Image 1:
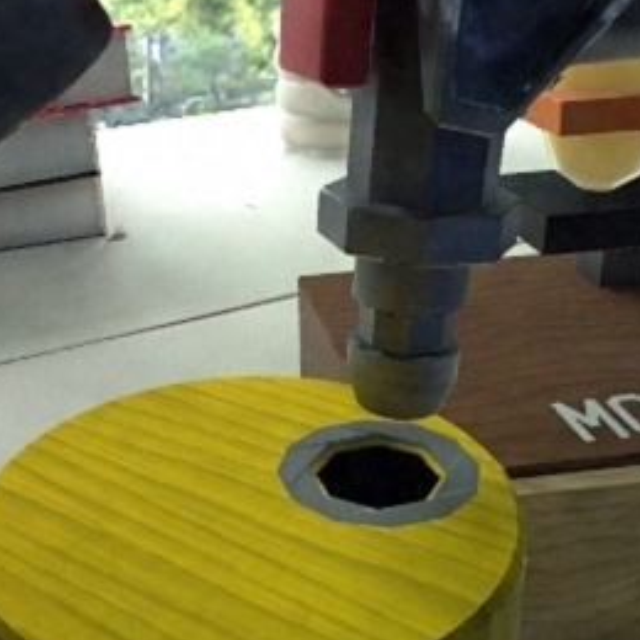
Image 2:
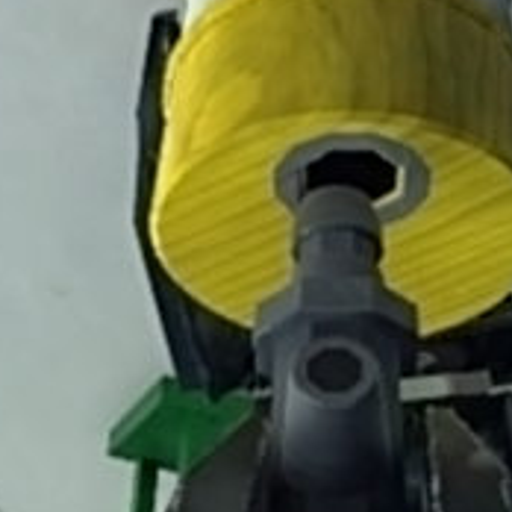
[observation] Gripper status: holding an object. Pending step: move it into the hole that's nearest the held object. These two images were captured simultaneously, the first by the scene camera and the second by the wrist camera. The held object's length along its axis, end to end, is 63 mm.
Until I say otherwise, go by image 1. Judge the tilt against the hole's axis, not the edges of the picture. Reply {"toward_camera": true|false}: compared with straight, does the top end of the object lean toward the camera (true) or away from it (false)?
{"toward_camera": false}
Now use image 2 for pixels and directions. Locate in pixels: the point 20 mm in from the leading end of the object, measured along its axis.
[337, 329]
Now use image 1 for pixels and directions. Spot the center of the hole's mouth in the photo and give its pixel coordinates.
[377, 468]
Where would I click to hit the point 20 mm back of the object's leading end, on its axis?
[416, 229]
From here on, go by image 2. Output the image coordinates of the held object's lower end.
[337, 208]
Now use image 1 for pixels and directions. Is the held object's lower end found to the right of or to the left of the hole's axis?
right
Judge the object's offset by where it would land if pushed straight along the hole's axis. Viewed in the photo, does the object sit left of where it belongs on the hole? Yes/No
No
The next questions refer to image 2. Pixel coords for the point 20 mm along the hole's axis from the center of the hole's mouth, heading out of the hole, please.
[353, 303]
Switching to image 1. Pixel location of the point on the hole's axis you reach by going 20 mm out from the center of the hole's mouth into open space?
[380, 304]
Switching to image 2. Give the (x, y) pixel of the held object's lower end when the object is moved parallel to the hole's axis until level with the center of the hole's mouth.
[337, 169]
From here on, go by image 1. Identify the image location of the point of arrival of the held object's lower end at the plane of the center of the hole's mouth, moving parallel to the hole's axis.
[396, 454]
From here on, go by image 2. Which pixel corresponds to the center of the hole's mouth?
[351, 183]
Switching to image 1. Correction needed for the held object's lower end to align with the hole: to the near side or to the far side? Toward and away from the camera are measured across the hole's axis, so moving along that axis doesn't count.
near side
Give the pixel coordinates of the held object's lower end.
[397, 402]
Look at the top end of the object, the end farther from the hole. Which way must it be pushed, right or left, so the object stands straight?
Left
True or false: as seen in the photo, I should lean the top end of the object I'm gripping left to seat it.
True
